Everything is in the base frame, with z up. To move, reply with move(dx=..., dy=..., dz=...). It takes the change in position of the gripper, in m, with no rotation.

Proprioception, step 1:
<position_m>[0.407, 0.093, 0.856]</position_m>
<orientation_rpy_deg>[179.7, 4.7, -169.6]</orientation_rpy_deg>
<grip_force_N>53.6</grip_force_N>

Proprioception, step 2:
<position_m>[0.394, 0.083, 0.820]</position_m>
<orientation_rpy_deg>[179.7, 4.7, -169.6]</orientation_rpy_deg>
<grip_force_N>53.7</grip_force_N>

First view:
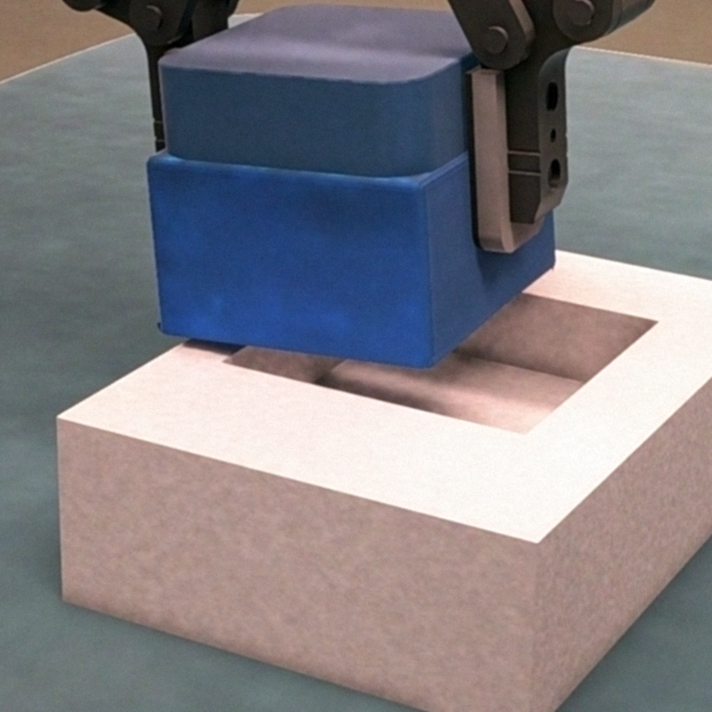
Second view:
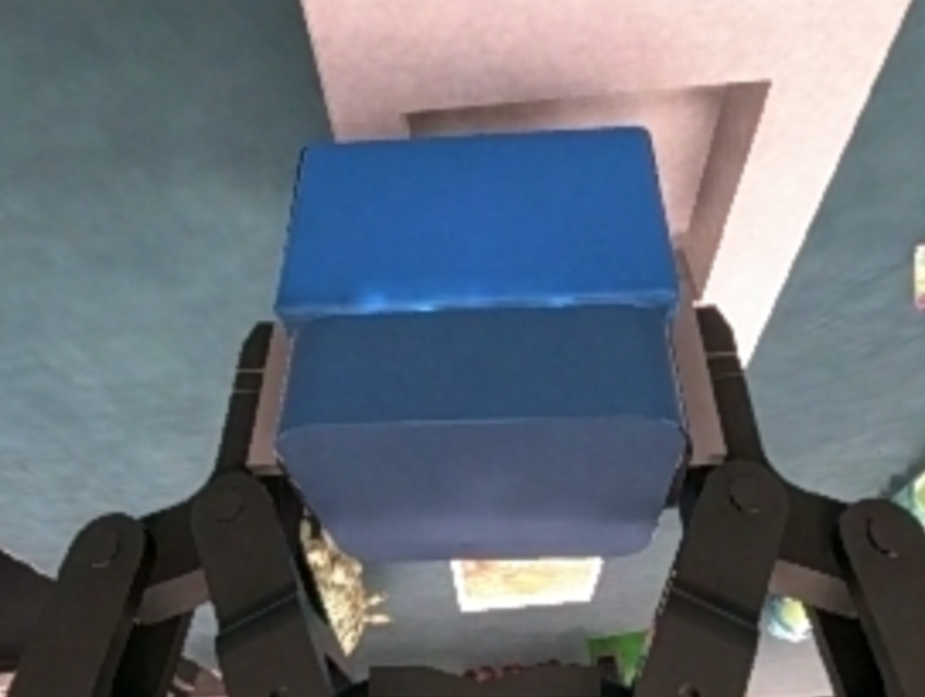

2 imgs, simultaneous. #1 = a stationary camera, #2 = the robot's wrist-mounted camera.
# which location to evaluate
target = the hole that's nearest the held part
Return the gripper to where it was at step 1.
move(dx=0.013, dy=0.010, dz=0.036)
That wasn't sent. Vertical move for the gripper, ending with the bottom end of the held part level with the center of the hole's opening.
move(dx=0.000, dy=0.000, dz=-0.005)
